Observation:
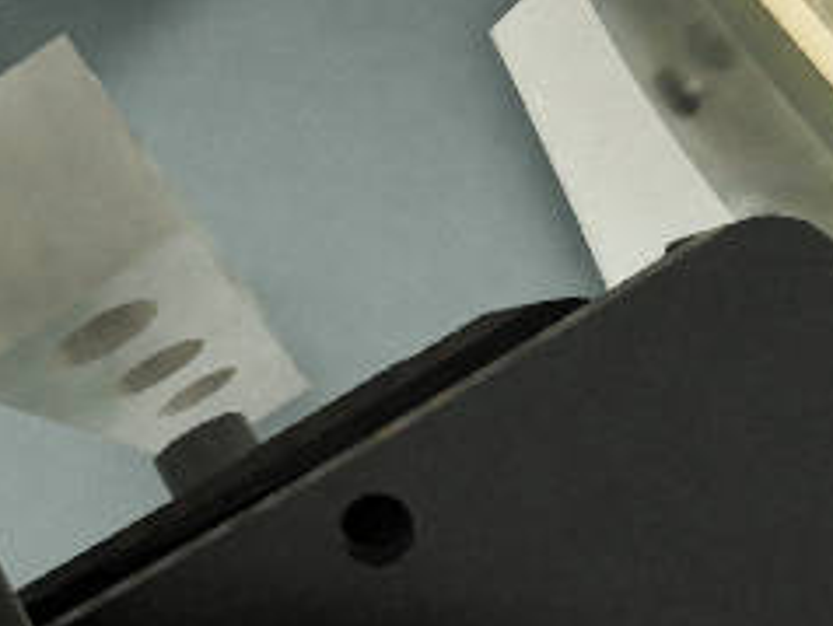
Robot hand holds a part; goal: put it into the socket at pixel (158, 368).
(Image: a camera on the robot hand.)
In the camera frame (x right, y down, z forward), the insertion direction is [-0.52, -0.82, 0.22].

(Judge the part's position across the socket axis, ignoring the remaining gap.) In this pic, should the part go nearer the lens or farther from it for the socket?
Farther
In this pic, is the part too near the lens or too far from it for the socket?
Too near
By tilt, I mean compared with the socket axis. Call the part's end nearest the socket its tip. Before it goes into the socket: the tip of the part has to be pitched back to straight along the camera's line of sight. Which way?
Toward the lens
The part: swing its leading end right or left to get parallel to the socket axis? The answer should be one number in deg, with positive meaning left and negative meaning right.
1
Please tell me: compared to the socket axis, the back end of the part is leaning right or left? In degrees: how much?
Left, 1°
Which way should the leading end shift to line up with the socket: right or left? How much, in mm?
Right, 0.5 mm
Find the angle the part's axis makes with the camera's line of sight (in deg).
76°
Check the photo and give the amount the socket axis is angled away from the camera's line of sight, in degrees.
75°
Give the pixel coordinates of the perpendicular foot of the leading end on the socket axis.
(206, 449)
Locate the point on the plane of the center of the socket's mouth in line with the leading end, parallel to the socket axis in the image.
(146, 354)
